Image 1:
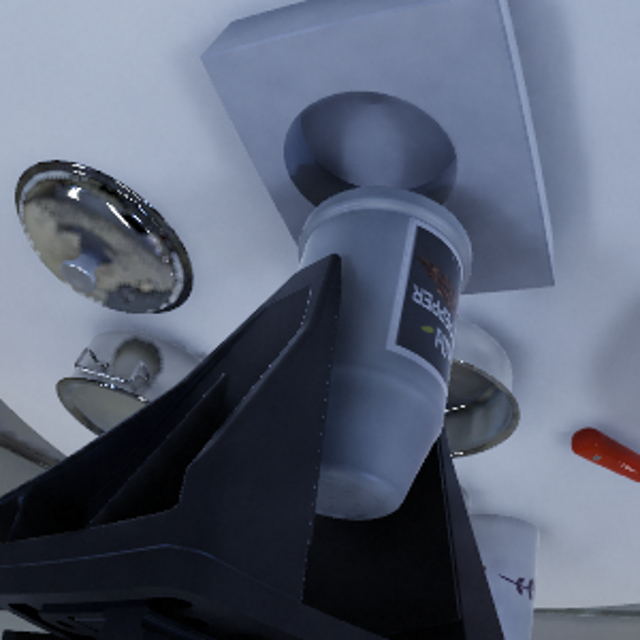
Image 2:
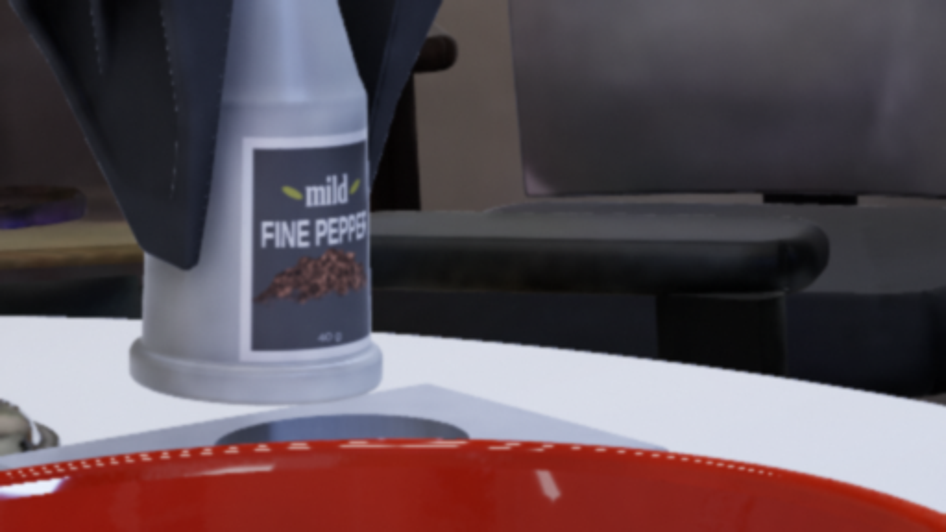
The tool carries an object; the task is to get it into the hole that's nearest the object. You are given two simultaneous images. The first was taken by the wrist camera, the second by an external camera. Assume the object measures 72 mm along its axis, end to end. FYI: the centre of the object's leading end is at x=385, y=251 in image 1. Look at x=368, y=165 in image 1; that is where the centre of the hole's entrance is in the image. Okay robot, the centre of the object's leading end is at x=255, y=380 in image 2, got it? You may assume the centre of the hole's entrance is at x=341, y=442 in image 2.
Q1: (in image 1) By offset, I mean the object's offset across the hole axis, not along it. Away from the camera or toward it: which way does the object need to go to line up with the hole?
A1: toward

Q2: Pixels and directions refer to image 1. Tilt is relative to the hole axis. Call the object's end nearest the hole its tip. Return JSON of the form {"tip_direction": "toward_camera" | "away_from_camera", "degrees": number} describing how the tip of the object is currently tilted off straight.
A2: {"tip_direction": "away_from_camera", "degrees": 3.8}
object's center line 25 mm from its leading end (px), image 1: x=370, y=320
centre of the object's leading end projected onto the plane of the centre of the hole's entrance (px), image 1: x=394, y=214
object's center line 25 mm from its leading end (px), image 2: x=258, y=242
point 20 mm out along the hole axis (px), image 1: x=353, y=214
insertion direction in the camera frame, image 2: [0.03, 0.99, 0.17]
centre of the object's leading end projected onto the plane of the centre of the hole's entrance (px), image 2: x=259, y=459

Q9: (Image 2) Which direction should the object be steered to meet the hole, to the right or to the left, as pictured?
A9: It should be steered to the right.

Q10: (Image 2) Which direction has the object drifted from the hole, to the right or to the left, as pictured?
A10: It has drifted to the left.
